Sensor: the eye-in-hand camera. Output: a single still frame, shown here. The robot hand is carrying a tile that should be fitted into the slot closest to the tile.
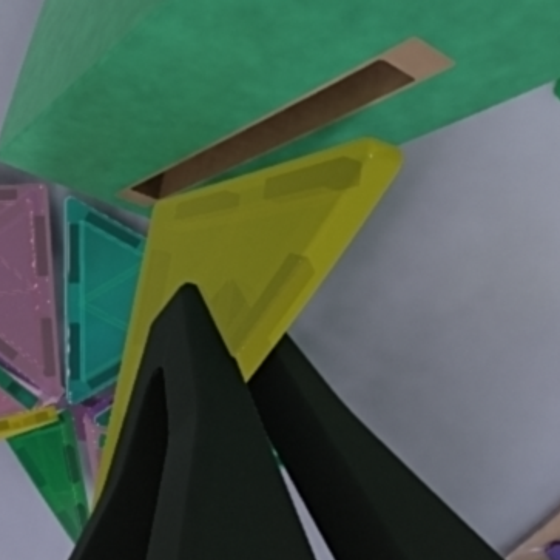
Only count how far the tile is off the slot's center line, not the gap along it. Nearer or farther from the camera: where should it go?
farther

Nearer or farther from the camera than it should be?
nearer

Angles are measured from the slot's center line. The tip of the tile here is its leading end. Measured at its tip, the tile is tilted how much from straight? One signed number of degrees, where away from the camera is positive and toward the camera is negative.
-8.9°

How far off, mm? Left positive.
-2 mm

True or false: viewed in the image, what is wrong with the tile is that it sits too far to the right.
True

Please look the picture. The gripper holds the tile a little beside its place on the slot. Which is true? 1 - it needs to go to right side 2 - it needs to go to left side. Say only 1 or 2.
2
